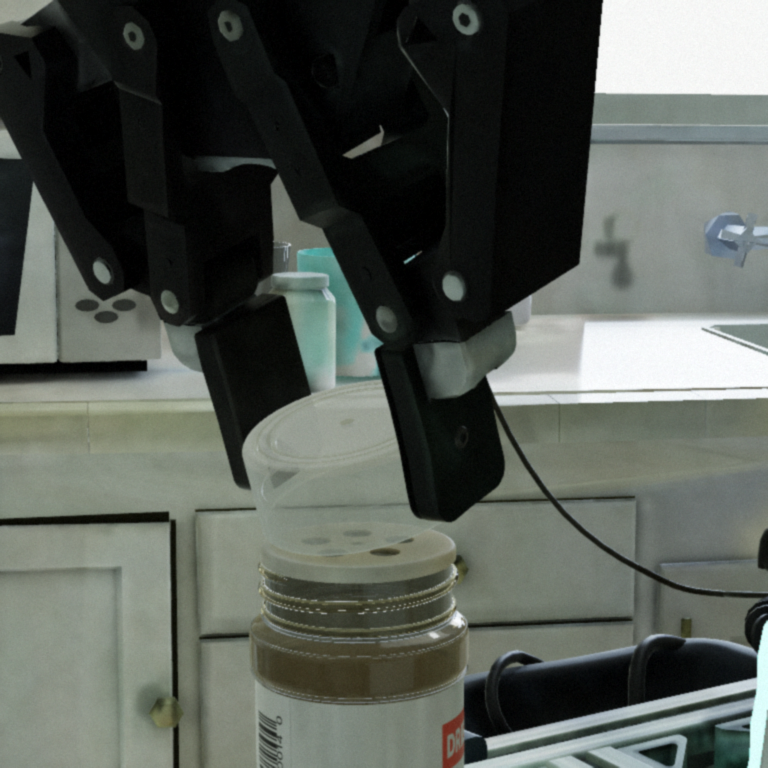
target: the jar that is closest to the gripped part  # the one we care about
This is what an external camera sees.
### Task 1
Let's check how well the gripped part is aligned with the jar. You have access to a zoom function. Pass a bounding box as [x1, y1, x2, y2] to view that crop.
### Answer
[170, 310, 570, 710]
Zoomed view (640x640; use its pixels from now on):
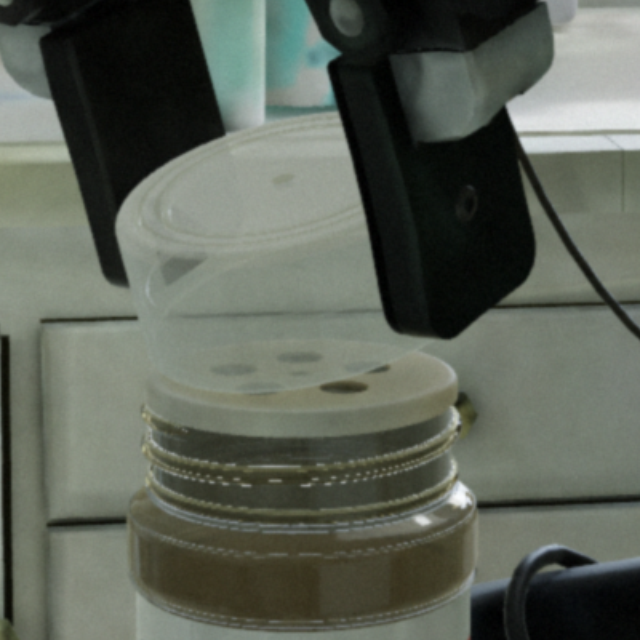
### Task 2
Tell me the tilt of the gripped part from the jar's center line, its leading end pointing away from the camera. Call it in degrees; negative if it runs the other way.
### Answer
13
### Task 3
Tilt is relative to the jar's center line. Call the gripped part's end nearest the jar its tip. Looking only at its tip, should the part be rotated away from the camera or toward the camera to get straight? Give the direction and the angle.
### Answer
Toward the camera, 13°
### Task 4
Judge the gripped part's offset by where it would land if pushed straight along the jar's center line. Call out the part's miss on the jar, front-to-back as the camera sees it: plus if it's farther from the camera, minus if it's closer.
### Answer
+4 mm
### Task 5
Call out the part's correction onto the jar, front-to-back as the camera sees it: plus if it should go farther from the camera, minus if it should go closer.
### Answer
-4 mm
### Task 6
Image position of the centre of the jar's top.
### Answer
[300, 372]
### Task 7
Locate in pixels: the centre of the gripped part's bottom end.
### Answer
[315, 308]
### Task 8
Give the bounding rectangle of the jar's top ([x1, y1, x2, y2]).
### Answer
[145, 337, 457, 411]
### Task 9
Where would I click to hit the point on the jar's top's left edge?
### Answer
[142, 374]
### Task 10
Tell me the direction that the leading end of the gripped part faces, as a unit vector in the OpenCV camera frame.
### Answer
[0.21, 0.91, 0.35]
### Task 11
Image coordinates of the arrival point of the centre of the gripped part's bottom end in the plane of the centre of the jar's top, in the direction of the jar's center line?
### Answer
[315, 365]
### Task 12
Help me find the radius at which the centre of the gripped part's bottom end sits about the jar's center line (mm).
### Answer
4 mm
